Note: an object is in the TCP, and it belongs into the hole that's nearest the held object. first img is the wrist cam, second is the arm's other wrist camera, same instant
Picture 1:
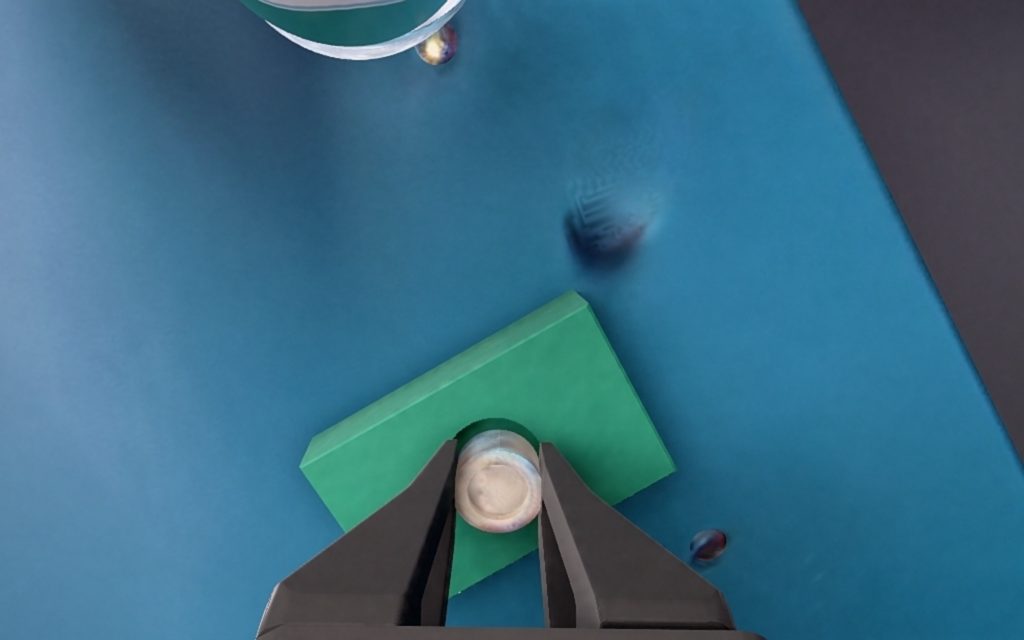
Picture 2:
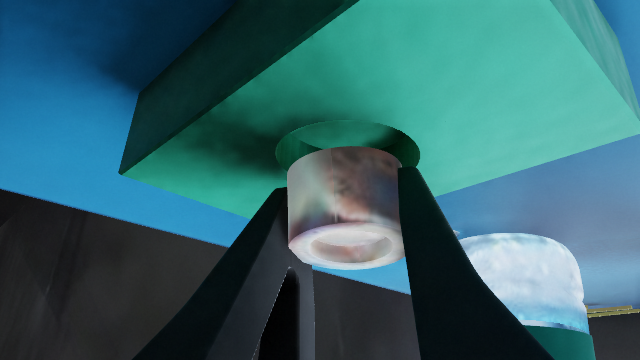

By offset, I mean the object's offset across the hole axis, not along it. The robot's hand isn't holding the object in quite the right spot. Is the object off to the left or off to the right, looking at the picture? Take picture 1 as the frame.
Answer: It's off to the right.
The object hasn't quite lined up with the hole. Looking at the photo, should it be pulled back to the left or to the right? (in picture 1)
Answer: It should be pulled back to the left.
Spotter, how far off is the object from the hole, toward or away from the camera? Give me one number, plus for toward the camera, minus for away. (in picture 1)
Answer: +0.6 mm
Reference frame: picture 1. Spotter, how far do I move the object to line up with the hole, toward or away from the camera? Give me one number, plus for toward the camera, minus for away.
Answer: -0.6 mm
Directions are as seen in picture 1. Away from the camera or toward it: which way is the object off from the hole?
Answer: toward
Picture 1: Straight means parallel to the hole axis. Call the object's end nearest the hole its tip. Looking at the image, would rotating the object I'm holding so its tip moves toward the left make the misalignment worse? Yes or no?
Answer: No
